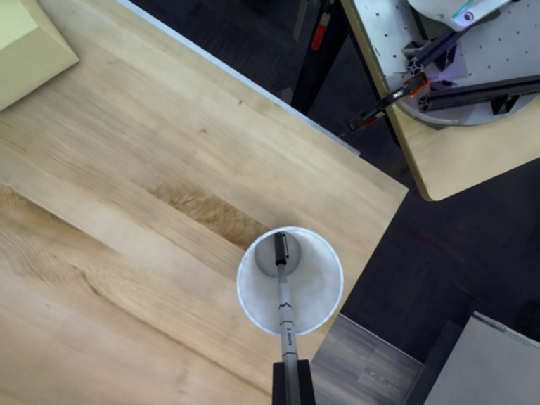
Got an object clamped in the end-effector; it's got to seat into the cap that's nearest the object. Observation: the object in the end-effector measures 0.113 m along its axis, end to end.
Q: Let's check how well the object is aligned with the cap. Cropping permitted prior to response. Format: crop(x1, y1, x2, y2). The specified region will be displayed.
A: crop(210, 210, 310, 310)
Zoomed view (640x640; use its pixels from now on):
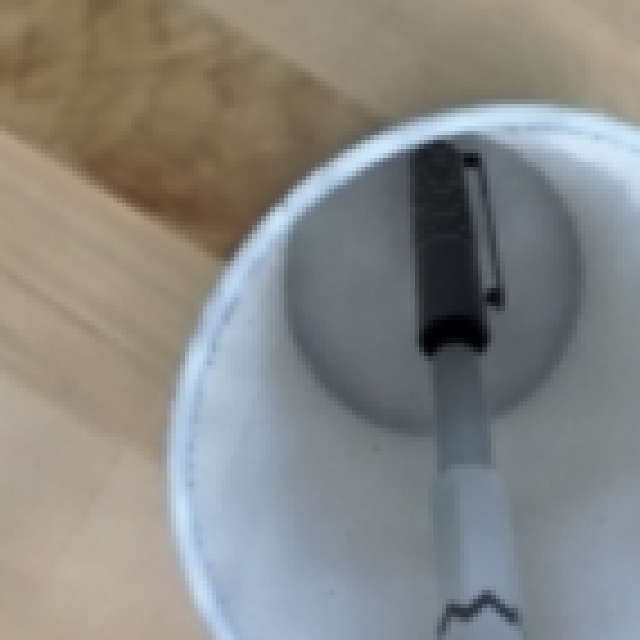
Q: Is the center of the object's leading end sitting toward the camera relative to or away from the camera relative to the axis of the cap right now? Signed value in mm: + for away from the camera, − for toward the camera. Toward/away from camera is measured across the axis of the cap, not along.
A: +2.9
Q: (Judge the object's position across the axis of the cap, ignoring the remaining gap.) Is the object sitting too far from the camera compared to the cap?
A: Yes
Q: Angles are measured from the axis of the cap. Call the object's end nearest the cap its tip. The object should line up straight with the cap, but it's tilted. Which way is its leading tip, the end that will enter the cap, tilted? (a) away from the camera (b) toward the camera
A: a
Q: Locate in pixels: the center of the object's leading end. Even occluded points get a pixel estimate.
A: (455, 364)
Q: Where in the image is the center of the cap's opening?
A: (454, 340)
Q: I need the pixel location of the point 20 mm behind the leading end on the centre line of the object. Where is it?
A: (464, 456)
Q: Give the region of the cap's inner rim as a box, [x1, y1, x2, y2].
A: [423, 318, 484, 362]
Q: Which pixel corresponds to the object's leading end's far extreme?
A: (457, 385)
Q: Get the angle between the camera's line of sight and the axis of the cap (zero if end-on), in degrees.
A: 48 deg
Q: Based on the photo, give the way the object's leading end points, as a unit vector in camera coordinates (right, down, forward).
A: [-0.02, -0.40, 0.91]
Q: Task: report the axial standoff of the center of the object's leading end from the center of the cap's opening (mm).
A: 2.6 mm
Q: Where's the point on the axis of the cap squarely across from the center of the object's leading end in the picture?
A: (455, 352)
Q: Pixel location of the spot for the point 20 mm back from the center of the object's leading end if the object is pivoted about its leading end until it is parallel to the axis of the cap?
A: (465, 467)
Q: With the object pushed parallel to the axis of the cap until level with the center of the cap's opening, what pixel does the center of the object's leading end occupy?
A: (454, 352)
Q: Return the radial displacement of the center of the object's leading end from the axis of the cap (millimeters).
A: 2.9 mm
